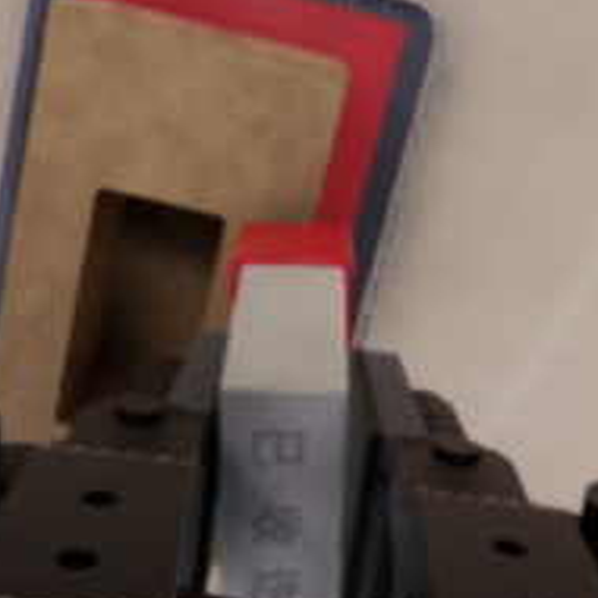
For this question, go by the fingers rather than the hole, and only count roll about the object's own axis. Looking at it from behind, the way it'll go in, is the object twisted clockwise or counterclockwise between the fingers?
counterclockwise
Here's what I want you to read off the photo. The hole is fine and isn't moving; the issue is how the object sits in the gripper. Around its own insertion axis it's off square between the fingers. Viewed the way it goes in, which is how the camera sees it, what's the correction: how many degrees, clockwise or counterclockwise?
6.3 degrees clockwise
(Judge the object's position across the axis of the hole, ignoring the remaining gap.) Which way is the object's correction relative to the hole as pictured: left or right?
Left
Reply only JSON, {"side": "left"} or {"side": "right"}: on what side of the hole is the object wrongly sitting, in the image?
{"side": "right"}
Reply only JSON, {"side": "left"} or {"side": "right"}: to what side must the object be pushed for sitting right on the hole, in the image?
{"side": "left"}
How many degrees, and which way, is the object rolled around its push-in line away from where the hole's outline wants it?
12.3° counterclockwise.
